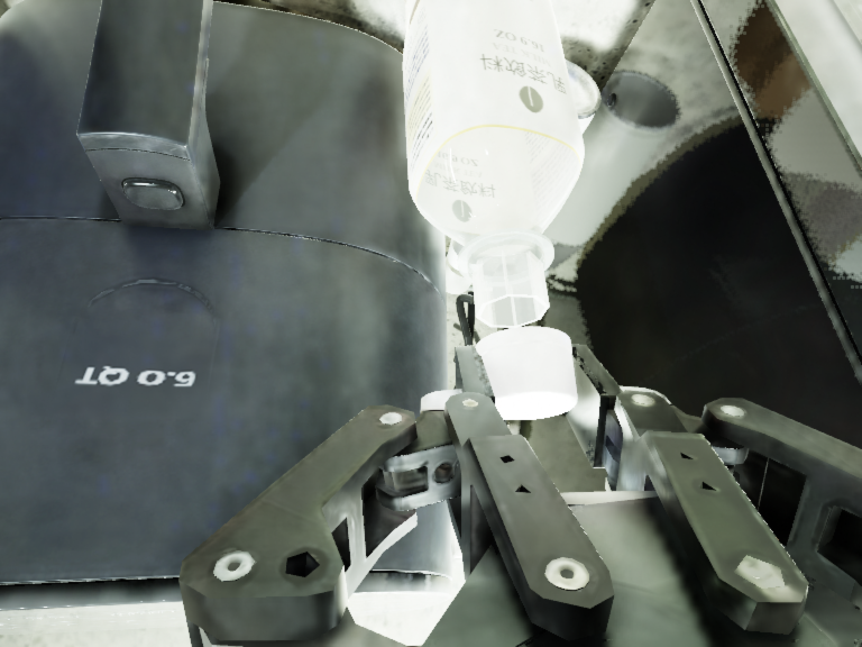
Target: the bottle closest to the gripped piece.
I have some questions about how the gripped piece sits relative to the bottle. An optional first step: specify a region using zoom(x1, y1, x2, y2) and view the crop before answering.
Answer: zoom(430, 240, 640, 450)
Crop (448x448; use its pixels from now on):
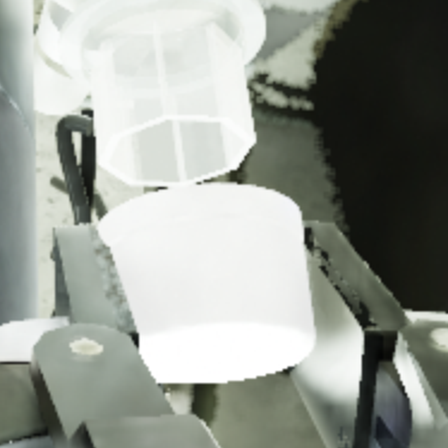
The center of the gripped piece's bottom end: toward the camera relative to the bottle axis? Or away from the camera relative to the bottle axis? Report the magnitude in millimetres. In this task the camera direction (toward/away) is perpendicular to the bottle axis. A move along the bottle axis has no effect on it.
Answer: toward, 3 mm
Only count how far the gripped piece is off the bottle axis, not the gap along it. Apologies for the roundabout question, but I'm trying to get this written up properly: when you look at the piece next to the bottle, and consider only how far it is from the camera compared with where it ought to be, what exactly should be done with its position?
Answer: Move it farther from the camera
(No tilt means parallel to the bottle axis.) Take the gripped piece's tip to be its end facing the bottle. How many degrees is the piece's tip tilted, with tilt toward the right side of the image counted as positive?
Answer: 2°
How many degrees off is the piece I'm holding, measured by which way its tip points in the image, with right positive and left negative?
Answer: 2°
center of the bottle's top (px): [175, 152]
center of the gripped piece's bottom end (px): [197, 225]
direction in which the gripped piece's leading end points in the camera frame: [-0.02, -0.90, 0.43]
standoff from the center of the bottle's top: 14 mm
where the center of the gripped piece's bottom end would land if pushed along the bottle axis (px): [185, 143]
